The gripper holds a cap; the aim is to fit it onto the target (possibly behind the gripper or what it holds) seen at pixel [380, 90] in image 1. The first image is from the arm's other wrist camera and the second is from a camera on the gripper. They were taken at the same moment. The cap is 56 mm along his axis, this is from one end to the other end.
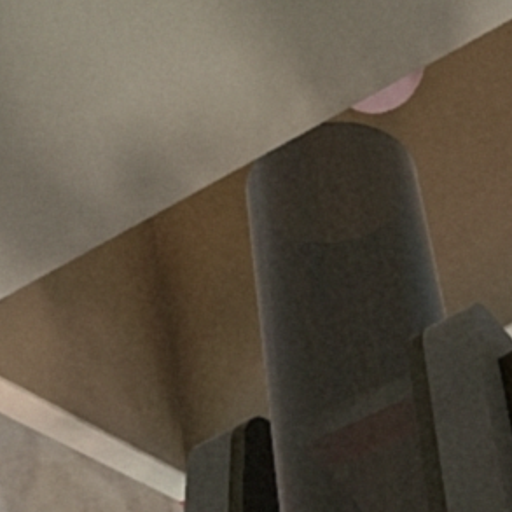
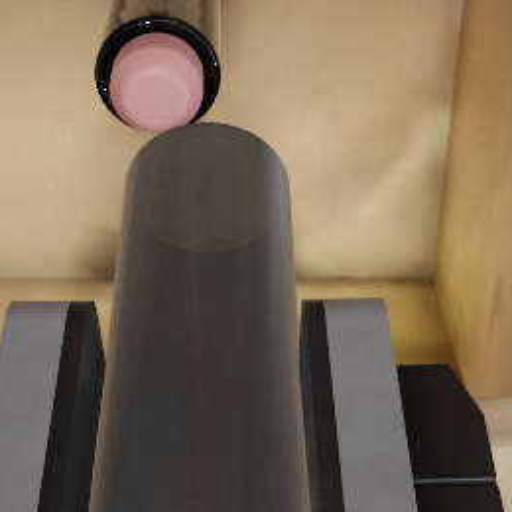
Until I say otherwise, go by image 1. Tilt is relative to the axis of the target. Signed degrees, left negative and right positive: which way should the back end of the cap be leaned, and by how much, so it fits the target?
+2°

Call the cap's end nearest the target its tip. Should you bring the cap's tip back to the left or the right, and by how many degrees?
The left, 2°

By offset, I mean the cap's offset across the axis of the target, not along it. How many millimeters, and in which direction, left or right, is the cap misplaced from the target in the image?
7.6 mm, left

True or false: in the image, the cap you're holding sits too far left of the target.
True

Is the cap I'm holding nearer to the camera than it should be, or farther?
It's nearer than it should be.

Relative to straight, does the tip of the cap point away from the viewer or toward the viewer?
away

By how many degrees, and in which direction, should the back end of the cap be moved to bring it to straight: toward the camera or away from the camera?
7°, away from the camera

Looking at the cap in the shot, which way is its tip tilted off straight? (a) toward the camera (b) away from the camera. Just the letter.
b
